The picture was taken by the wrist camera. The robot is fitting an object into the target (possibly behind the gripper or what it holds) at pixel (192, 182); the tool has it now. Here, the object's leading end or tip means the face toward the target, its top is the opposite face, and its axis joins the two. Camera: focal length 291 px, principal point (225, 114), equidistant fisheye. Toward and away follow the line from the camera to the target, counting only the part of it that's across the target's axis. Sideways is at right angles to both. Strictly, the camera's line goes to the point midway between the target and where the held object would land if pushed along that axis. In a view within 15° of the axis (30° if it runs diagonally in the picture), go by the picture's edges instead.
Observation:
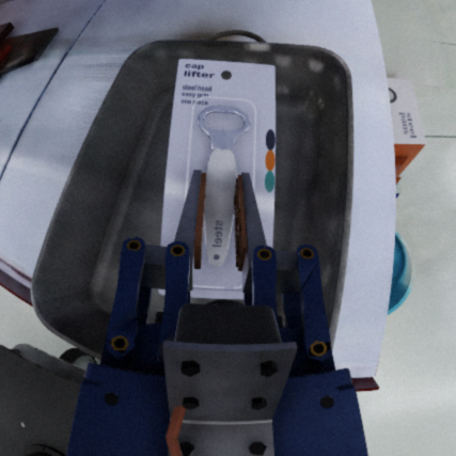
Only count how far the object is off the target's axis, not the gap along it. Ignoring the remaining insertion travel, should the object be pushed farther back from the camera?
Yes.
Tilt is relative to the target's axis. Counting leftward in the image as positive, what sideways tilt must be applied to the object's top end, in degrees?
2.1°
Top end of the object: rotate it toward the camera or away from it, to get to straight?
Away
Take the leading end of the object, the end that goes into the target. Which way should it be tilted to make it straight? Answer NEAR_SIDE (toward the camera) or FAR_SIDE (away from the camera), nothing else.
NEAR_SIDE
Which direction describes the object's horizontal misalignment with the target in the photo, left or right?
Right
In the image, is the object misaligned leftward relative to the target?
No
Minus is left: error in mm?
19.6 mm
